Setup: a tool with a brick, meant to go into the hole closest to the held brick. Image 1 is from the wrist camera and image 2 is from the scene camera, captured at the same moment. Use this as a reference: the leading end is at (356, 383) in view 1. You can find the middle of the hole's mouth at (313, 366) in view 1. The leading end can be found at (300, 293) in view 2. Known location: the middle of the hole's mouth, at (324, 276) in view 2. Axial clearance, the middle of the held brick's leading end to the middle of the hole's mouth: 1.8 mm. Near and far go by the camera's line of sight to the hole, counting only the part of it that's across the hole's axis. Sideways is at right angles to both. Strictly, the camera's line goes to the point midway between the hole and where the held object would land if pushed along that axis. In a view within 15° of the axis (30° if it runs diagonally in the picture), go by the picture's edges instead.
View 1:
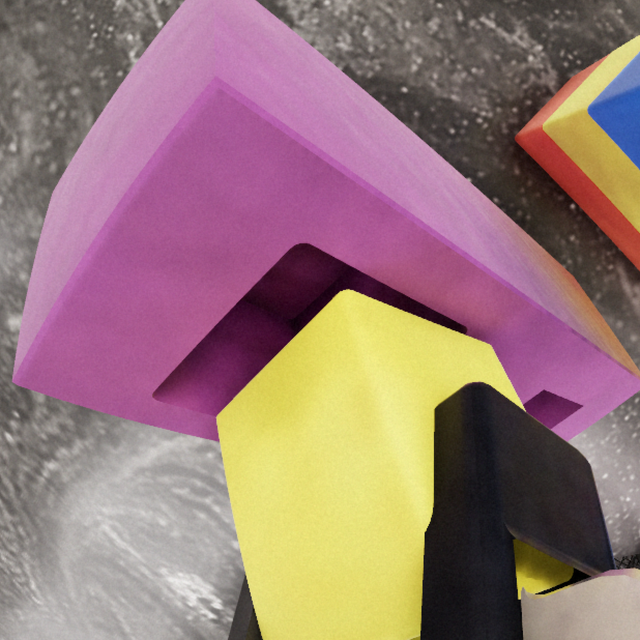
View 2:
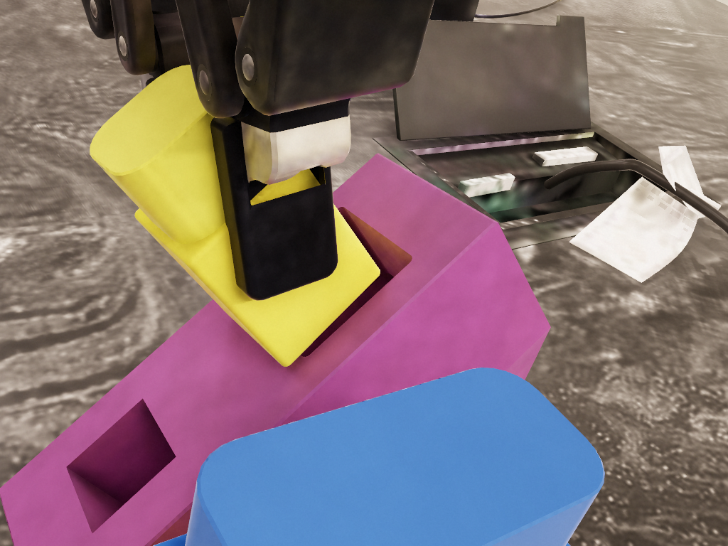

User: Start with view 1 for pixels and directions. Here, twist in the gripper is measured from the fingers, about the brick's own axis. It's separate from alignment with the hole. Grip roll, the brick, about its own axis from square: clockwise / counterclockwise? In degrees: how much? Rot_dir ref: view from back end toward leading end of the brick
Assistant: 0 degrees
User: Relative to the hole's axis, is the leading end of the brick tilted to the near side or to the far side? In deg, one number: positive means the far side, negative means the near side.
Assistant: 0
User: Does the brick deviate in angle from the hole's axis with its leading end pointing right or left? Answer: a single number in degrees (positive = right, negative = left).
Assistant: 0
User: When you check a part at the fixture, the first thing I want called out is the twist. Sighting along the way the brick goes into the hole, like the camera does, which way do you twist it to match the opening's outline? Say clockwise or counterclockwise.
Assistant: clockwise
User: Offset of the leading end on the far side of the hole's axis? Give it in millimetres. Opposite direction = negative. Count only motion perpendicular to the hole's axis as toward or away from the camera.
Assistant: +5
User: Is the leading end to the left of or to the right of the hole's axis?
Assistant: right
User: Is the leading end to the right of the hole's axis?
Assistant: yes
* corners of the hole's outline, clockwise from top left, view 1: (300, 238), (471, 329), (324, 441), (148, 398)
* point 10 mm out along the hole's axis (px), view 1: (331, 426)
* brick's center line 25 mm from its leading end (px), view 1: (412, 540)
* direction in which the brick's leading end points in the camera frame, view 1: [-0.35, -0.66, 0.66]
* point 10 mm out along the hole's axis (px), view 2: (304, 250)
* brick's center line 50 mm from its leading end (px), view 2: (177, 145)
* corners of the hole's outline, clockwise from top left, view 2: (243, 292), (341, 205), (414, 258), (304, 359)
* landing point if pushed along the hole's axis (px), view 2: (304, 297)
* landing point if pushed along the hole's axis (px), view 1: (353, 374)
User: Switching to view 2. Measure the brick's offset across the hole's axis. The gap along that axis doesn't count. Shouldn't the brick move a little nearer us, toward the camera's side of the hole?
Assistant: No
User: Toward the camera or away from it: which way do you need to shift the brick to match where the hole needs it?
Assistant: Away
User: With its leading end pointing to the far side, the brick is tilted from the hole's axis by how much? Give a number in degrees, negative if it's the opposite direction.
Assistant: 0
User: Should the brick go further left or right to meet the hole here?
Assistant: right
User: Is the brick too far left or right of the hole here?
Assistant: left
